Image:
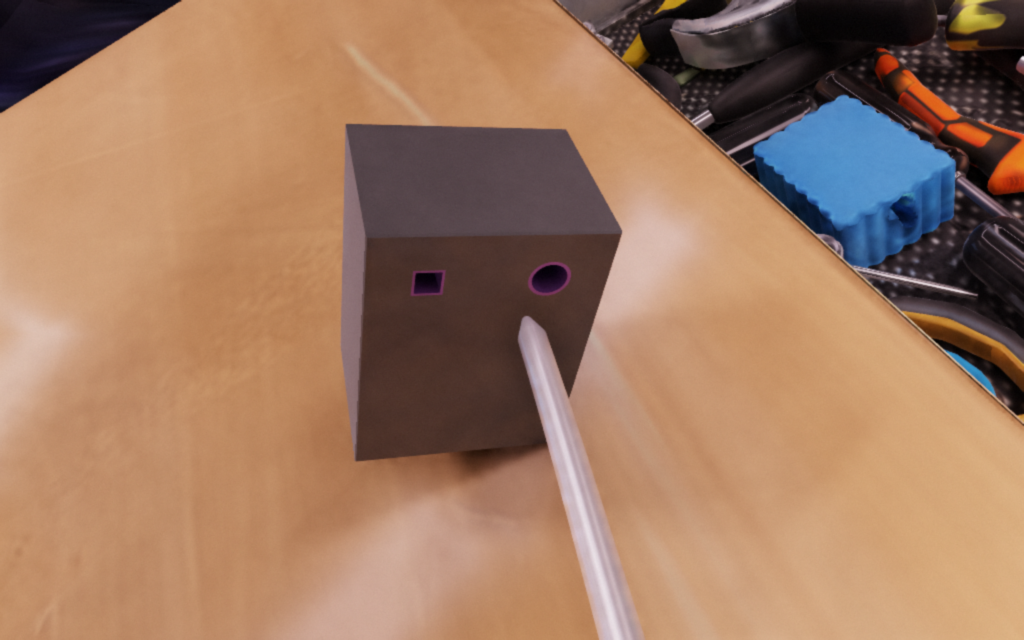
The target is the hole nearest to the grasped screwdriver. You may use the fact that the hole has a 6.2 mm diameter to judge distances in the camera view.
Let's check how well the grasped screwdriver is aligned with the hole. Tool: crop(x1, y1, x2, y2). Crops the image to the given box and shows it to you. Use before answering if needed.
crop(410, 200, 670, 460)
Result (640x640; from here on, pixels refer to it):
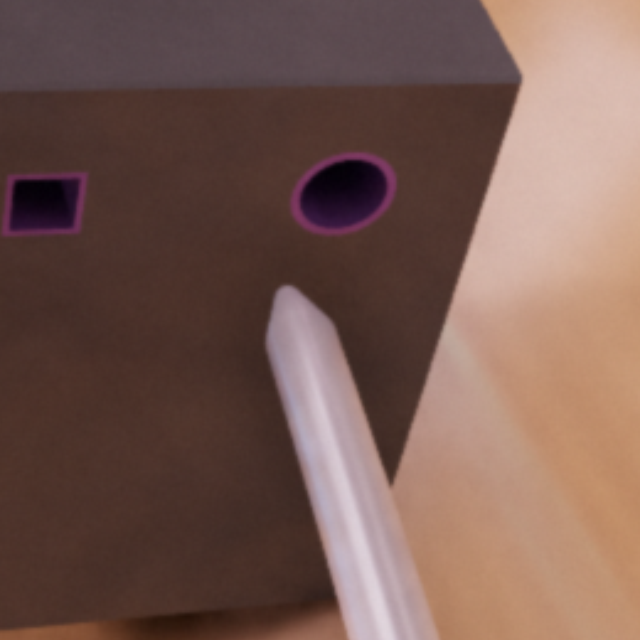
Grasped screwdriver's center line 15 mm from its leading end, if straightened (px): (352, 474)

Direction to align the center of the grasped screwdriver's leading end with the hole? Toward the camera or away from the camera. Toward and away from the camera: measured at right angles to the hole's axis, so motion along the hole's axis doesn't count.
Away

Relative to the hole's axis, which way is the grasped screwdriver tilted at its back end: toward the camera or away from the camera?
Toward

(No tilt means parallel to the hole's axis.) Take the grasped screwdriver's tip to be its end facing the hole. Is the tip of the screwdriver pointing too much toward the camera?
No
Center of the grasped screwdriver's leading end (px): (287, 295)
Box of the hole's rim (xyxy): [299, 159, 387, 228]
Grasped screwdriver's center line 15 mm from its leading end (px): (335, 453)
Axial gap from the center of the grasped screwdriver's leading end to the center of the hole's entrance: 11 mm
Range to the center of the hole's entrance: 13.1 cm
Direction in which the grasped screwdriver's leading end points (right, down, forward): [-0.17, -0.60, 0.78]
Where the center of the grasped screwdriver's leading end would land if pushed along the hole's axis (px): (246, 185)
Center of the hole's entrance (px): (343, 194)
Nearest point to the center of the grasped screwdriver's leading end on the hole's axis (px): (389, 303)
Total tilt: 8.4 deg
